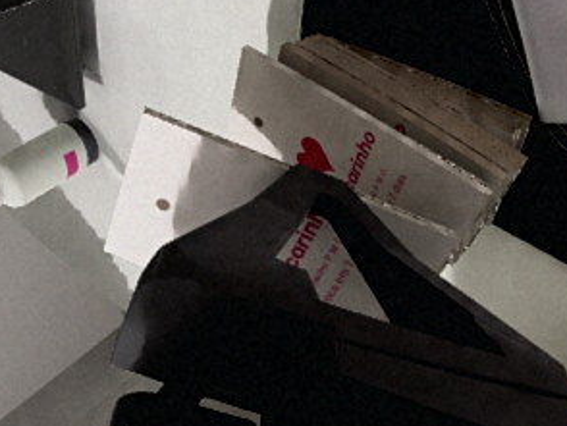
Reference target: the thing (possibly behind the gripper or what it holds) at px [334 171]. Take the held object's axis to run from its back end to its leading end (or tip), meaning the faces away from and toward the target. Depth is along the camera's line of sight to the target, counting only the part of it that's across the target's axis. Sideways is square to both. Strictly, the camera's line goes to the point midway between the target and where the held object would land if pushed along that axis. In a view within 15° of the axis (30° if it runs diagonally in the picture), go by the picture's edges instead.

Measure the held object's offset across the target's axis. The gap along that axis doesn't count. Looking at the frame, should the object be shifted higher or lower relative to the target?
Higher

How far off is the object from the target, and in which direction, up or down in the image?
3.1 mm down

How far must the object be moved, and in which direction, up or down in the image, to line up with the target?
3.1 mm up

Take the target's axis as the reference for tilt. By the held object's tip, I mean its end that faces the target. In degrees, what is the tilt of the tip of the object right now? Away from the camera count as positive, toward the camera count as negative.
+22°

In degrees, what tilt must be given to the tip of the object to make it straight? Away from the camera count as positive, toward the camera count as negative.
-22°

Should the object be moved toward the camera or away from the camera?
away from the camera

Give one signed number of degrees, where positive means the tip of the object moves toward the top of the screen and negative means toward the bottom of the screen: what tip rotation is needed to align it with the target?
-21

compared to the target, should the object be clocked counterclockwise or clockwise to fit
counterclockwise
